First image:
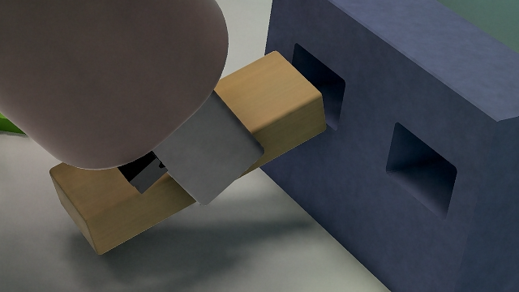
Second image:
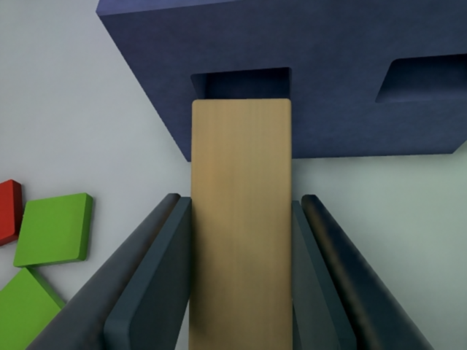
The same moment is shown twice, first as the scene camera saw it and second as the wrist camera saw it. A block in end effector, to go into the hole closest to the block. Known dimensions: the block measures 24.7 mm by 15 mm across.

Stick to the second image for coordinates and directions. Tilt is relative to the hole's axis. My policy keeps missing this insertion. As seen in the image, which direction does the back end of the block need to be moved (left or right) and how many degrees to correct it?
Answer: Left, 2 degrees
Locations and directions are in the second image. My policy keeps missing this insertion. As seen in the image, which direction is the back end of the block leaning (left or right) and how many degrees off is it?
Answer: Right, 2 degrees
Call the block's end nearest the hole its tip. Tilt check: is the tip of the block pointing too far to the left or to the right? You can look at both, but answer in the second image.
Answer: left
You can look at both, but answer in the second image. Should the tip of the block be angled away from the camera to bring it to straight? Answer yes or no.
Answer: yes
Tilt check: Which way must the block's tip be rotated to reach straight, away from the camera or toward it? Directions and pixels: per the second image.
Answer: The tip must be rotated 21° away from the camera.
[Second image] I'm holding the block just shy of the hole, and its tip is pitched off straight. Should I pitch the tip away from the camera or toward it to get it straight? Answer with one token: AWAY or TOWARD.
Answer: AWAY
